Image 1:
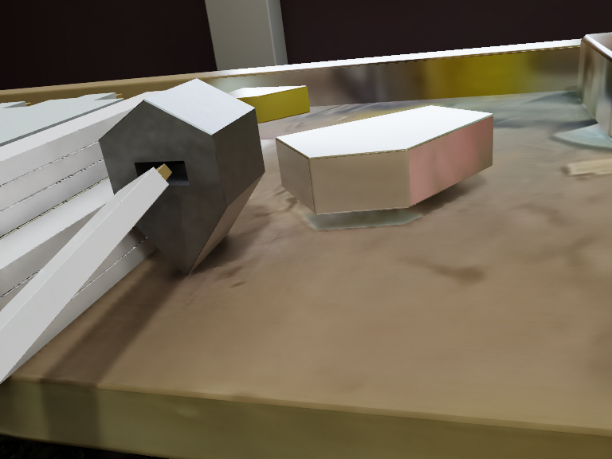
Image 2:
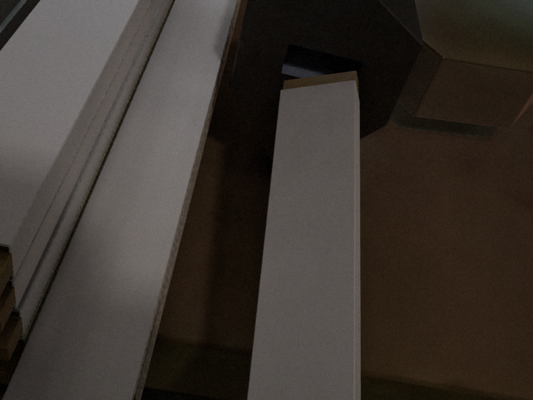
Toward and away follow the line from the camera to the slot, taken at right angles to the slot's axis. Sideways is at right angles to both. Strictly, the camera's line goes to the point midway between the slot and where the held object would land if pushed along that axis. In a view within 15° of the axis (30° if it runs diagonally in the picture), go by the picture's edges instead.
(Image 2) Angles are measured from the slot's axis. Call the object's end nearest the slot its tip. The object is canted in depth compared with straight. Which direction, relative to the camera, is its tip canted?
Toward the camera
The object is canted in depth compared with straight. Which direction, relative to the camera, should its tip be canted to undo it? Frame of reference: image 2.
Away from the camera
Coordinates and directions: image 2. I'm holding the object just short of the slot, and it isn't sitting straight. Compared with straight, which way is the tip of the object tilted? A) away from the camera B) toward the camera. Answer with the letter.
B
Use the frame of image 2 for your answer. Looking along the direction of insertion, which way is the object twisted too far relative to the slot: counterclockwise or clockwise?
counterclockwise
